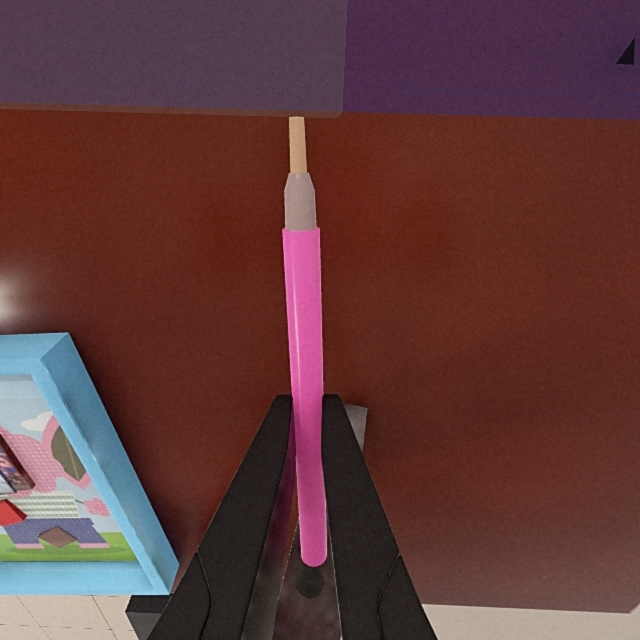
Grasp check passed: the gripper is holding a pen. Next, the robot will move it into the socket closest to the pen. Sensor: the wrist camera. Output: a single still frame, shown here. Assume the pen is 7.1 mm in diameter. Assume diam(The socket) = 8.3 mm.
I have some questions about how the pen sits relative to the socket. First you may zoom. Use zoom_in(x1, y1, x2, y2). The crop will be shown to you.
zoom_in(240, 470, 390, 620)
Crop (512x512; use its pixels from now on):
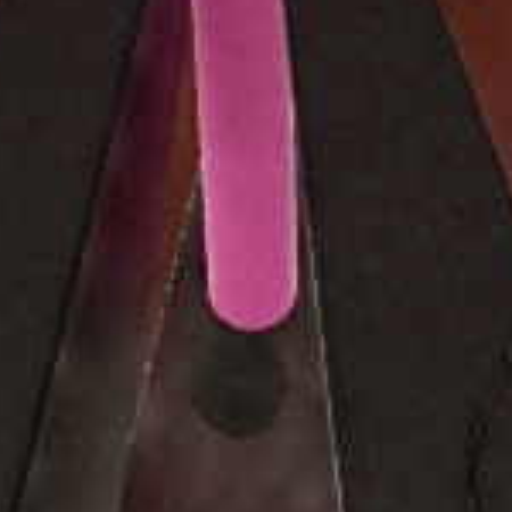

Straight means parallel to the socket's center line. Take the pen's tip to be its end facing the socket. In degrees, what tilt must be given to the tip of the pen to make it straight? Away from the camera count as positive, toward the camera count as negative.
+7°

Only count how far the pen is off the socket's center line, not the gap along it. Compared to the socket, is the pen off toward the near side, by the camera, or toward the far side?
Toward the far side, 2.6 mm.

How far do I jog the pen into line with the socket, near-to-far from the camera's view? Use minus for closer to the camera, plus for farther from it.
-2.6 mm

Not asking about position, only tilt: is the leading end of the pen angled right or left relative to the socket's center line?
Right

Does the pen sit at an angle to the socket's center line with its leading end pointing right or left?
Right

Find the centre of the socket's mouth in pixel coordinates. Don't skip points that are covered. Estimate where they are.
(237,380)

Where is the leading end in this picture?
(252,286)

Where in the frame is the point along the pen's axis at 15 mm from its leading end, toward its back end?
(247,150)

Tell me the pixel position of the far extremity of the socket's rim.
(250,329)

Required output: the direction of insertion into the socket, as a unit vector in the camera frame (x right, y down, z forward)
[-0.14, 0.85, 0.52]

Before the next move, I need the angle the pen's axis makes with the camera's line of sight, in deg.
37

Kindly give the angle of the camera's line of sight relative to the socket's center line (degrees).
25

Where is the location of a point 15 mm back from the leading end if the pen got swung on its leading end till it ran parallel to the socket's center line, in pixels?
(279,182)

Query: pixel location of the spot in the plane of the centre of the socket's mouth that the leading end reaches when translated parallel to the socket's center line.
(238,345)
